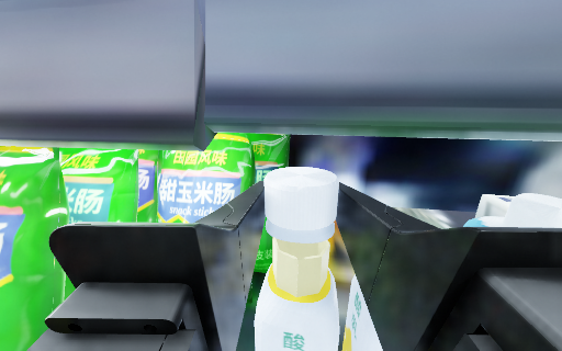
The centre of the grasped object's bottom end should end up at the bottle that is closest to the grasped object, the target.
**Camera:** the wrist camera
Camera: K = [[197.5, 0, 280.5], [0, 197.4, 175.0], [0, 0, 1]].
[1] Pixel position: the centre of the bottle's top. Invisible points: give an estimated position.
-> (300, 240)
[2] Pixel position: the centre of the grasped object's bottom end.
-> (299, 222)
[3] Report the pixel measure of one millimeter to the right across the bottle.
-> 1.8
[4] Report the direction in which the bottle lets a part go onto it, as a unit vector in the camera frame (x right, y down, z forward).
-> [-0.01, 0.96, 0.29]
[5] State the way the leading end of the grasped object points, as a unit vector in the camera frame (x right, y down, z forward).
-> [0.00, 0.96, 0.28]
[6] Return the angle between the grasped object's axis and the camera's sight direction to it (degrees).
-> 60°
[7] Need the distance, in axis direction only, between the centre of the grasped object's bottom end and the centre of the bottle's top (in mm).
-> 11.0 mm
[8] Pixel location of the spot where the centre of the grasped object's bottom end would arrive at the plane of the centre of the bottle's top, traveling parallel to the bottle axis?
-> (299, 240)
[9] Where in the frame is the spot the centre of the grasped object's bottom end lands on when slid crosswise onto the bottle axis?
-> (301, 222)
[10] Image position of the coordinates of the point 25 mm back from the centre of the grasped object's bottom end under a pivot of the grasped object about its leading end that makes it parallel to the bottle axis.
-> (301, 177)
